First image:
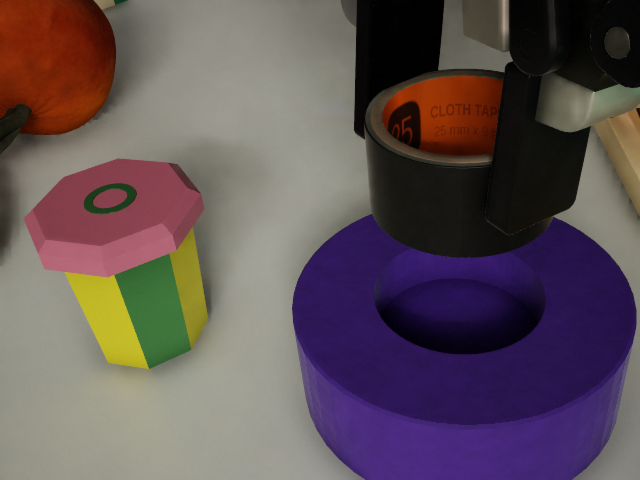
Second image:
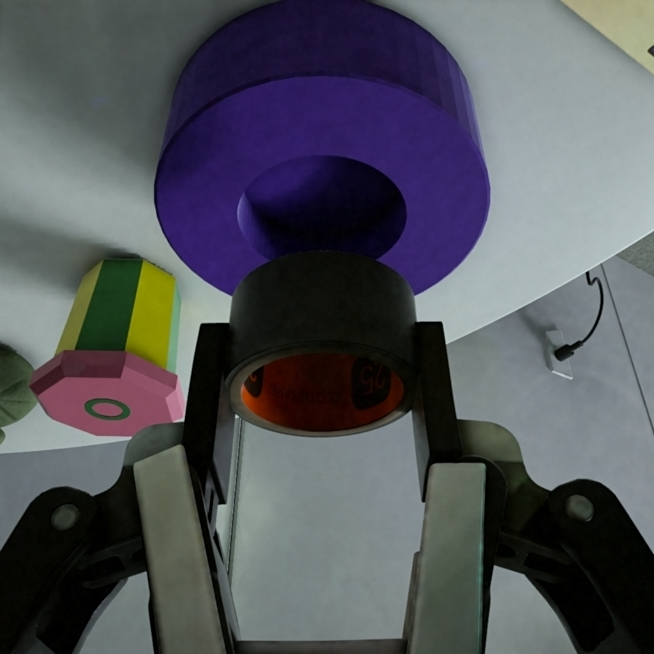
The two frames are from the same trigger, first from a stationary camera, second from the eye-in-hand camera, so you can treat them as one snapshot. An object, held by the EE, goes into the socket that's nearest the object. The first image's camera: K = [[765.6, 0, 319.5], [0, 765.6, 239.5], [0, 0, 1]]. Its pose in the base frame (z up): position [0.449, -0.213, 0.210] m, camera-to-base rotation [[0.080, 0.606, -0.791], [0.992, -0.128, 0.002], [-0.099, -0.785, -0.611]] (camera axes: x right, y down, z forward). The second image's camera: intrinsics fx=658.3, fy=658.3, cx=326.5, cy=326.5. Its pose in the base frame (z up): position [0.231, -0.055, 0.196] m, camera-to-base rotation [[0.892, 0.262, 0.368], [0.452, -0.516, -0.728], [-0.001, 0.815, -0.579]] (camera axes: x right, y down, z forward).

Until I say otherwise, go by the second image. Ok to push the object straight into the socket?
Yes. It's lined up and straight, so slide it straight in.
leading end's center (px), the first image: (460, 200)
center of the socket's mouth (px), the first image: (457, 292)
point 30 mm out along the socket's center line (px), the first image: (459, 205)
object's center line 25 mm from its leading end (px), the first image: (462, 114)
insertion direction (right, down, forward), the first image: [0.10, 0.79, 0.61]
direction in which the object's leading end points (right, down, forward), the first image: [0.10, 0.78, 0.62]
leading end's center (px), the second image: (323, 308)
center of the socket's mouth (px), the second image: (322, 220)
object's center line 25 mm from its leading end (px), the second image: (323, 394)
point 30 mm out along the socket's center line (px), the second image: (321, 304)
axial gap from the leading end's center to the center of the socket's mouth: 3.16 cm
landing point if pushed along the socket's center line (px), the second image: (323, 219)
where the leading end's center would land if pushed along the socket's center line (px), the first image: (459, 293)
